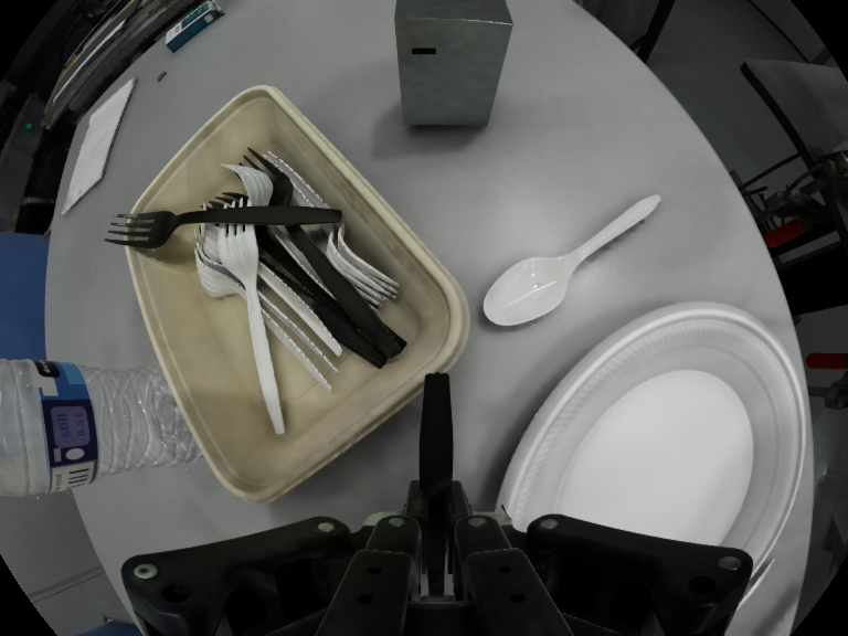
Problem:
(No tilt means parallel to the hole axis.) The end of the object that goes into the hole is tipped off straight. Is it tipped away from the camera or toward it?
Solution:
toward
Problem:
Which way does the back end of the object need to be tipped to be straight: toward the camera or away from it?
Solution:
The back end needs to be tipped toward the camera.
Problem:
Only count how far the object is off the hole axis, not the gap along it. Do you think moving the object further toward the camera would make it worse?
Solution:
Yes
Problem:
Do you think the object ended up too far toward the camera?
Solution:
Yes
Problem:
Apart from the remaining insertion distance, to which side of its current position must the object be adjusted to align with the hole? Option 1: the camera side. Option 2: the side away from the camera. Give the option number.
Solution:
2
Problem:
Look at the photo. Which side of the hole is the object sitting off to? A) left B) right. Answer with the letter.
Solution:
B
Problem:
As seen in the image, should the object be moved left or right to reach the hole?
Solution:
Left
